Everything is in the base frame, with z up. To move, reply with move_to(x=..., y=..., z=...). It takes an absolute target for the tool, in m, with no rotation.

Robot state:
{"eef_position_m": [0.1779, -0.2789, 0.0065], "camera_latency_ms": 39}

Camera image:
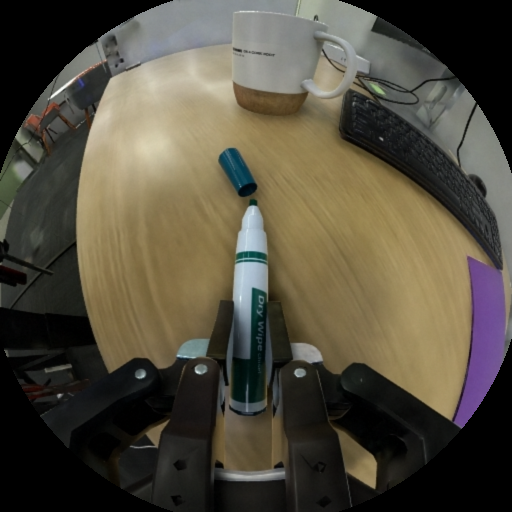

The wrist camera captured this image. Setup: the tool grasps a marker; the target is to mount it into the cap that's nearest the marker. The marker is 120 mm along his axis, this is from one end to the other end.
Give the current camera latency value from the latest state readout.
39 ms
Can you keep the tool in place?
move_to(x=0.1779, y=-0.2789, z=0.0065)
